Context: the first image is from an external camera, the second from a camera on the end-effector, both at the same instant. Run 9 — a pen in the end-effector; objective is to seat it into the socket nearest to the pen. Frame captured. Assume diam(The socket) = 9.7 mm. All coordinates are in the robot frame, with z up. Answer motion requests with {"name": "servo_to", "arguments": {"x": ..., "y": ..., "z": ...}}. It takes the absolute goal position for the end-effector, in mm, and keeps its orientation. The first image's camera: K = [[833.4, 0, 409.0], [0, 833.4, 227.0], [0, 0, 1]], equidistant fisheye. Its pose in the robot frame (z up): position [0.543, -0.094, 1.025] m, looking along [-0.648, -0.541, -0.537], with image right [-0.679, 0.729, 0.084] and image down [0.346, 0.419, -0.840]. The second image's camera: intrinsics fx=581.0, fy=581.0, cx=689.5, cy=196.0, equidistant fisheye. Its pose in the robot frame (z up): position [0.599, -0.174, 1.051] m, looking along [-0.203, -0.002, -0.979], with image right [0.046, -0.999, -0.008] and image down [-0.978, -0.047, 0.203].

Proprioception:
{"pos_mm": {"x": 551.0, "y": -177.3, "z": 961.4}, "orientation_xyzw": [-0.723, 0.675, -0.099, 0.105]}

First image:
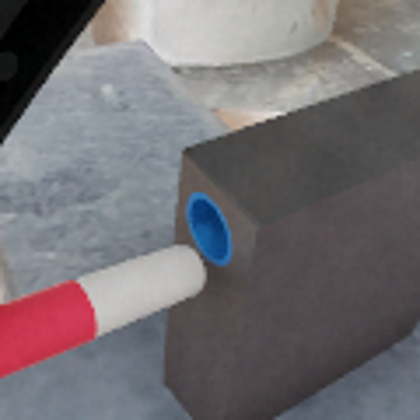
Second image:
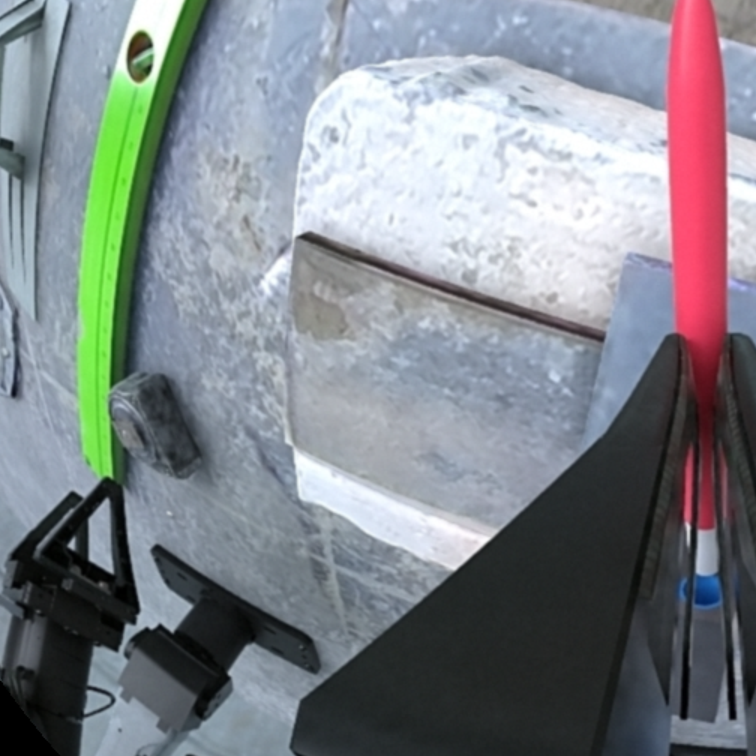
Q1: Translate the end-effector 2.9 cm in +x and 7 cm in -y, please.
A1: {"name": "servo_to", "arguments": {"x": 580.0, "y": -247.3, "z": 961.4}}

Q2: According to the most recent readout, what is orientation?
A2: [-0.723, 0.675, -0.099, 0.105]
